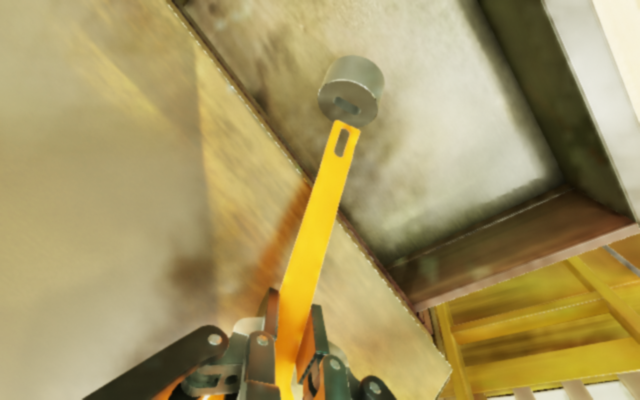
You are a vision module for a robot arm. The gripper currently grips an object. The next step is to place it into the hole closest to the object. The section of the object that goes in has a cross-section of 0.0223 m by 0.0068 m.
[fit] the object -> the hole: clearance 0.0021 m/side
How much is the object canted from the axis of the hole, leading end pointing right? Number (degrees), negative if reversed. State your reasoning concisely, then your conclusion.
Leading end at [347, 125]
50 mm back along its center line: [331, 178]
If it were straight, that would be at [330, 178]
The difference has a component of 1.0 px right
At about 1.4 px/mm, that's 1.0 / 1.4 = 0.7 mm
Its rear end leans asin(0.7 / 50) = 1° that way, so its leading end points left
Final answer: -1
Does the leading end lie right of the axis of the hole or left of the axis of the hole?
Right
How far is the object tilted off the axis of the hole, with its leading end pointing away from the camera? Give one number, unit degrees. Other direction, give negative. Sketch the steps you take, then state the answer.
If it were straight, the object would be seen about 50° from end-on
It's seen about 49° from end-on
Its rear end leans 50 - 49 = 1° closer to the camera, so its leading end points farther from the camera
Final answer: 1
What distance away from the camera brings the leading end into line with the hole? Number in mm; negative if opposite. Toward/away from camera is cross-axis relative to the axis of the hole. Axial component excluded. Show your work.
Leading end at [347, 125], hole at [346, 106]
Gap along the axis ≈ 34.5 mm
Pushed straight in, it lands at [357, 94]
Its miss has a component of 14.5 px closer to the camera
Scale that way ≈ 0.87 px/mm
Offset = 14.5 / 0.87 = 16.7 mm
Final answer: 16.7
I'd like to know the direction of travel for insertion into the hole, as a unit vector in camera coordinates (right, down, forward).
[0.29, -0.87, 0.40]
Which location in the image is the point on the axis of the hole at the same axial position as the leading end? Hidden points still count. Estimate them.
[336, 136]
